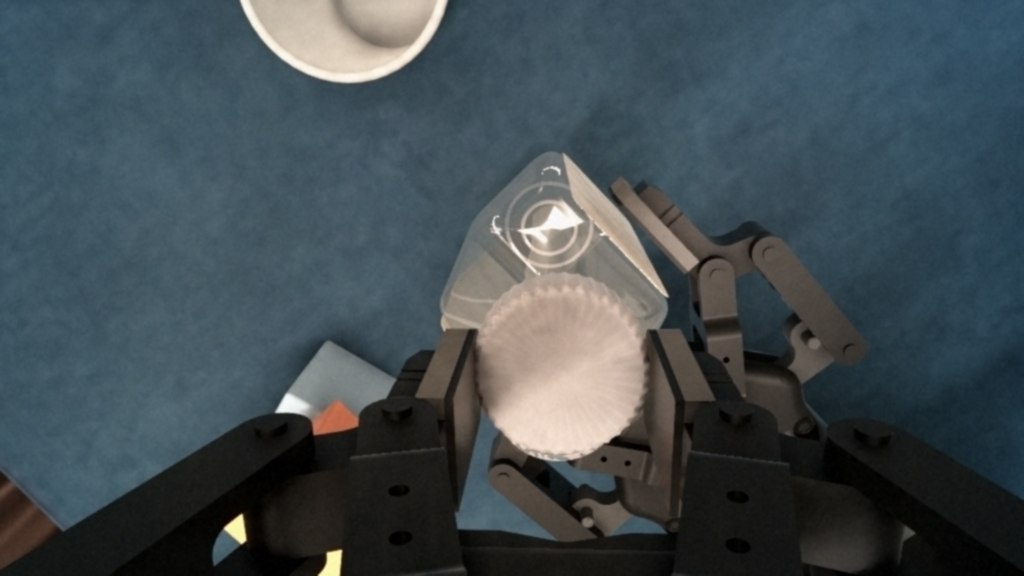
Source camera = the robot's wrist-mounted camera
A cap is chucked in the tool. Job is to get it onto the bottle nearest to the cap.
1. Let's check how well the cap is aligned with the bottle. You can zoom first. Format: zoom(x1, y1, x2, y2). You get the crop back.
zoom(350, 30, 840, 520)
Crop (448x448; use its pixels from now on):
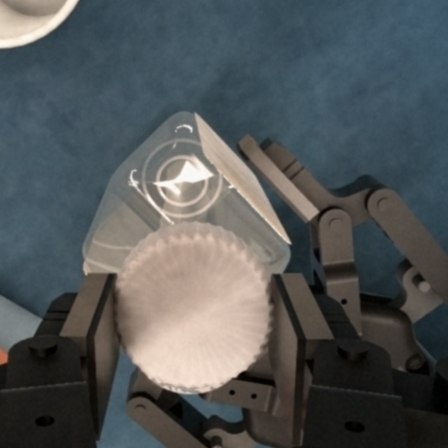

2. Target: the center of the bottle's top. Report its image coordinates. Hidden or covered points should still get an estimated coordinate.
x=190, y=343

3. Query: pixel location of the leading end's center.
x=192, y=295

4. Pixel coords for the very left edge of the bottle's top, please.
x=132, y=345

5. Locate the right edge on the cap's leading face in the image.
x=269, y=292

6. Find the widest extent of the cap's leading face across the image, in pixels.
153

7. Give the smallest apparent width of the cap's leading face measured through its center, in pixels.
146

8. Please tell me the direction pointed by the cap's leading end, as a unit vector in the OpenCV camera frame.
[0.06, -0.21, 0.98]

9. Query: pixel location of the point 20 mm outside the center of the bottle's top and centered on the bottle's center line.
x=191, y=382

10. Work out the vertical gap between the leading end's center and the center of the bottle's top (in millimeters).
9.5

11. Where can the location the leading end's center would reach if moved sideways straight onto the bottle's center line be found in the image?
x=190, y=360

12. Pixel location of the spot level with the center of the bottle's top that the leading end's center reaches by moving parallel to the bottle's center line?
x=191, y=280

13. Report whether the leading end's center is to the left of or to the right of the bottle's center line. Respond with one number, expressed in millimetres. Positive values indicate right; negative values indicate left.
1.1

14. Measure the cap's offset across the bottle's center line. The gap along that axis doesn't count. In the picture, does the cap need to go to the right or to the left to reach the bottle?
It needs to go to the left.

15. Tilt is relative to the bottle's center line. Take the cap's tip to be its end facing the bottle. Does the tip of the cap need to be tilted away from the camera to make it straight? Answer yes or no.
no

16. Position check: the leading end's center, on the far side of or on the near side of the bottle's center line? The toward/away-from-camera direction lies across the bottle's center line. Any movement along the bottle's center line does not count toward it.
near side

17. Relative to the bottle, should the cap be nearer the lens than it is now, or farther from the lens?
Farther

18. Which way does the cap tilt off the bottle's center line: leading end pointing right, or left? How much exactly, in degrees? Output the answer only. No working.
1° right

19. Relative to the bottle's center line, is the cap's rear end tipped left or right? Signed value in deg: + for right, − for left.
-1
